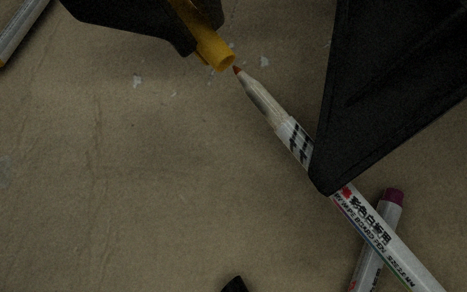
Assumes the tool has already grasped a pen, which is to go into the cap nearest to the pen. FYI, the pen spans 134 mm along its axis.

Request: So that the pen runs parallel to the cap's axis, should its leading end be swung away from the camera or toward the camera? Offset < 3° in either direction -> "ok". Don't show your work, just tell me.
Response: ok
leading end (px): (233, 66)
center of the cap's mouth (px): (225, 63)
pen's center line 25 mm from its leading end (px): (269, 108)
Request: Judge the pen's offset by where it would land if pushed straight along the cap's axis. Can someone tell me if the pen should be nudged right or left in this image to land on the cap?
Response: It should be nudged left.
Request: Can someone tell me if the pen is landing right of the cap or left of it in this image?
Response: It's landing right of it.
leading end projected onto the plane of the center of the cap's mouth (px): (232, 64)
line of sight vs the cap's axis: 70°
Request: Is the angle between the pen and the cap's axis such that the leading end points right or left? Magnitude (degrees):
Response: 0°
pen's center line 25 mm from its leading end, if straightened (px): (270, 108)
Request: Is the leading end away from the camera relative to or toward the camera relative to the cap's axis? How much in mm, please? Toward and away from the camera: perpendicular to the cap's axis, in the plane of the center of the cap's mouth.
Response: away, 6.2 mm
